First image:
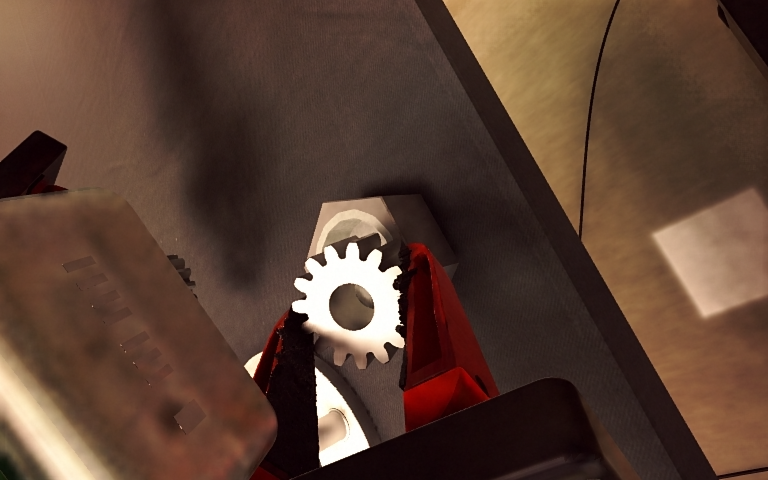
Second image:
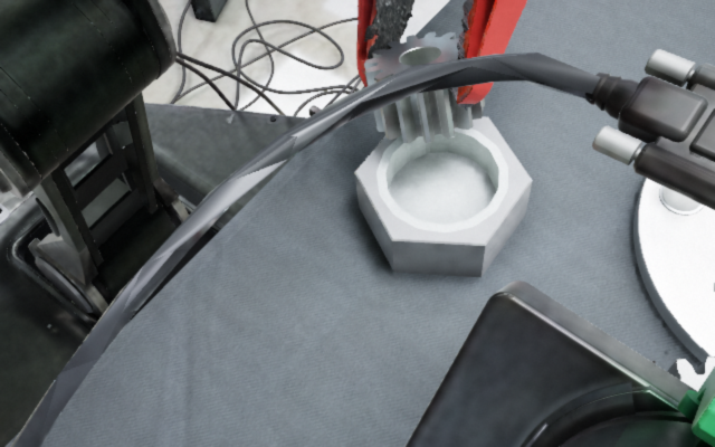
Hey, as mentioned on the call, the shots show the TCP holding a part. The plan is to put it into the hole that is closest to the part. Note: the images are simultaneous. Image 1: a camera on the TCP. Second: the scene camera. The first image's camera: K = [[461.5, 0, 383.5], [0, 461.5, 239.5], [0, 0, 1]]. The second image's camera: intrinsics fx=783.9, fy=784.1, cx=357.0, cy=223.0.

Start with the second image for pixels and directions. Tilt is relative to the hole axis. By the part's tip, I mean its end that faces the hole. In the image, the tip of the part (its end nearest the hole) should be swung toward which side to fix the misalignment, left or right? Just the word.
left
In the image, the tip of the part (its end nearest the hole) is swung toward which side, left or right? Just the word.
right
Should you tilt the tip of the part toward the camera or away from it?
away
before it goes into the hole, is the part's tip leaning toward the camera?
yes
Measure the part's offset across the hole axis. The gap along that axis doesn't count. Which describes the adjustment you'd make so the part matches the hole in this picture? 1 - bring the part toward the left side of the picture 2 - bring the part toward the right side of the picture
2
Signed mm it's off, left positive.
5 mm
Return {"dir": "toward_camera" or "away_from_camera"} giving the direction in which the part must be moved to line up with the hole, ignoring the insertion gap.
{"dir": "toward_camera"}
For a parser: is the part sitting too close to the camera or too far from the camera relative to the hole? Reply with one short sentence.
It is too far from the camera.
